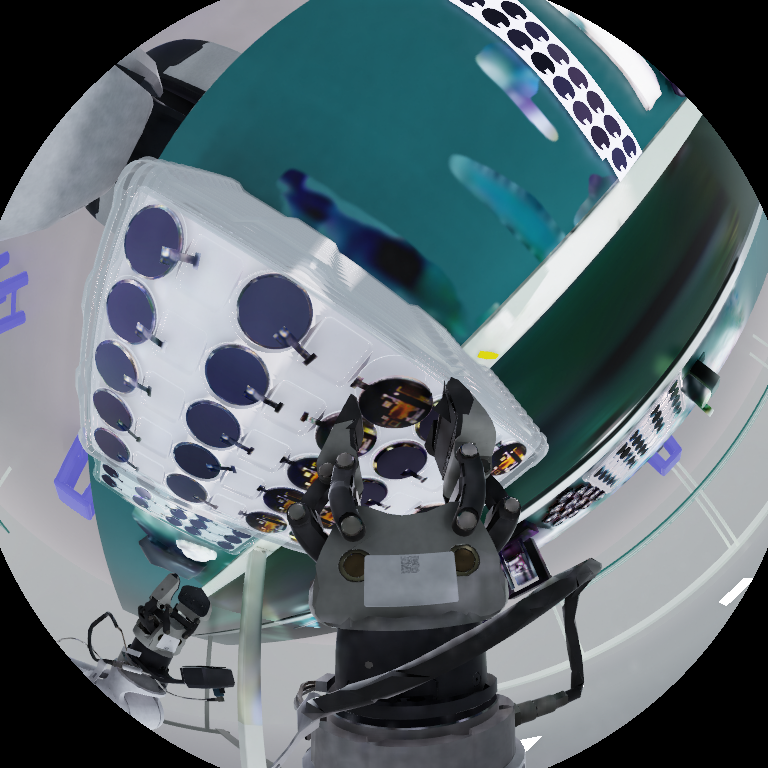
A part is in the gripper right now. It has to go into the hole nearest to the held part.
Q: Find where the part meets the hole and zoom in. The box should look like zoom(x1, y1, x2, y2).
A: zoom(310, 320, 460, 470)
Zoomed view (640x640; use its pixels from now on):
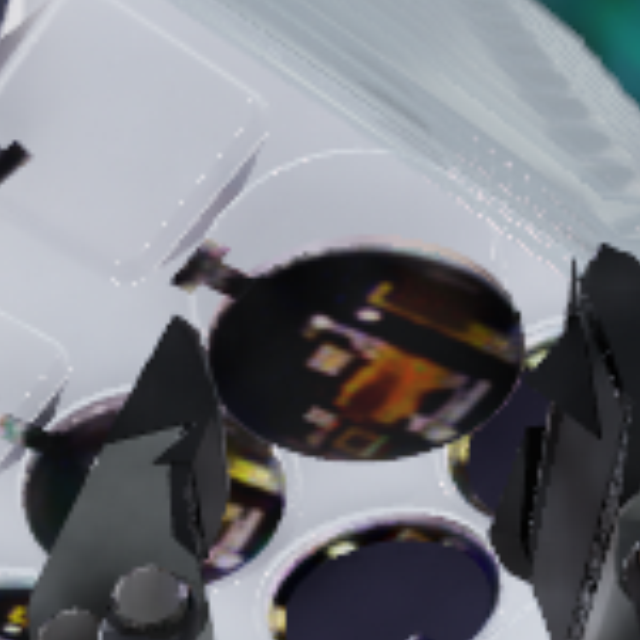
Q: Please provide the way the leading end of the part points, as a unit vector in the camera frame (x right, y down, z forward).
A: [-0.01, -0.69, 0.72]
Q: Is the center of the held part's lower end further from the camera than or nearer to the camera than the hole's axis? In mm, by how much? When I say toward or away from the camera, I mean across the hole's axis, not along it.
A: Nearer, 0.5 mm
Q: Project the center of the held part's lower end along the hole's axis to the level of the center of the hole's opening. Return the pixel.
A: [349, 293]
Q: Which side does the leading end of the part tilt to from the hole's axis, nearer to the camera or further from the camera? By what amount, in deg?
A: Nearer, 9 deg
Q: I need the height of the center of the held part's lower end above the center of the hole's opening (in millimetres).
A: 14.9 mm
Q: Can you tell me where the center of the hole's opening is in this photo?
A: [350, 296]
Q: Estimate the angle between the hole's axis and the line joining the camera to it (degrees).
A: 35 deg
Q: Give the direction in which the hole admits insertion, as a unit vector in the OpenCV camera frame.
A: [-0.13, -0.53, 0.84]
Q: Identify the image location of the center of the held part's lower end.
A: [365, 350]
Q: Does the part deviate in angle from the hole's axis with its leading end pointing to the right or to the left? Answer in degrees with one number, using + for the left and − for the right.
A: -10
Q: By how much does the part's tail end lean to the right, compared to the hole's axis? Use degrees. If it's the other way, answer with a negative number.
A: -10
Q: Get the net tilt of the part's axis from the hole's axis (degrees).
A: 13 deg
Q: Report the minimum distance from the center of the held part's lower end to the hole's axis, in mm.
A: 0.5 mm
